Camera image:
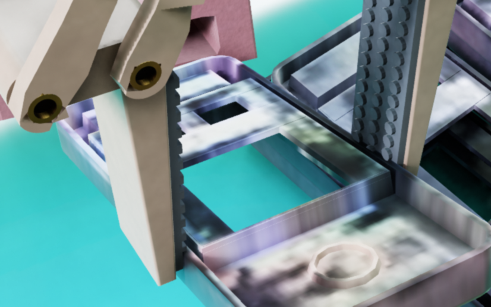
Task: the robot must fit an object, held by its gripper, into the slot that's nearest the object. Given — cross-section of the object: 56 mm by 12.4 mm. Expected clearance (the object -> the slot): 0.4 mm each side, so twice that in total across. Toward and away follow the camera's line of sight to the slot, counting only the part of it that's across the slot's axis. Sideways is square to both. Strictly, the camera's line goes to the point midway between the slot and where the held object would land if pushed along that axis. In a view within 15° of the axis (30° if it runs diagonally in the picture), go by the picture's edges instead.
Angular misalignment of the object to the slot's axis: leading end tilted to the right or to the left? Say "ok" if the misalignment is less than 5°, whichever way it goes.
left
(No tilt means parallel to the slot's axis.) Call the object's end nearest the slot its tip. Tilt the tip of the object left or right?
Right
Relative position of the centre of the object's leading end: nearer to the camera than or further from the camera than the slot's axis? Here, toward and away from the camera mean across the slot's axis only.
further
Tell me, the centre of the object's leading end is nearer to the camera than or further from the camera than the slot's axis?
further
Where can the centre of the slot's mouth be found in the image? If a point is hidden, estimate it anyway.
[126, 55]
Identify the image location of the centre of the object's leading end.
[142, 97]
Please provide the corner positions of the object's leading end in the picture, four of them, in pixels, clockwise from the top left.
[57, 106], [214, 54], [220, 89], [66, 143]
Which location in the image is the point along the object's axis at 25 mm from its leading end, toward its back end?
[178, 128]
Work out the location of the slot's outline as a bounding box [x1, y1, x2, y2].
[25, 13, 221, 98]
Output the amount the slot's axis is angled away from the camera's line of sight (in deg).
25
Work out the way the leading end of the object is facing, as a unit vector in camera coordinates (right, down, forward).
[-0.51, -0.34, 0.79]
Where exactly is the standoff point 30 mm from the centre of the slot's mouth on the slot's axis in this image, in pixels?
[149, 97]
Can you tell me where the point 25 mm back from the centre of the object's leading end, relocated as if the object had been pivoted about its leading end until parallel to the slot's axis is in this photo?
[162, 135]
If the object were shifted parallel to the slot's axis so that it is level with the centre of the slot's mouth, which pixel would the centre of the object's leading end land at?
[133, 82]
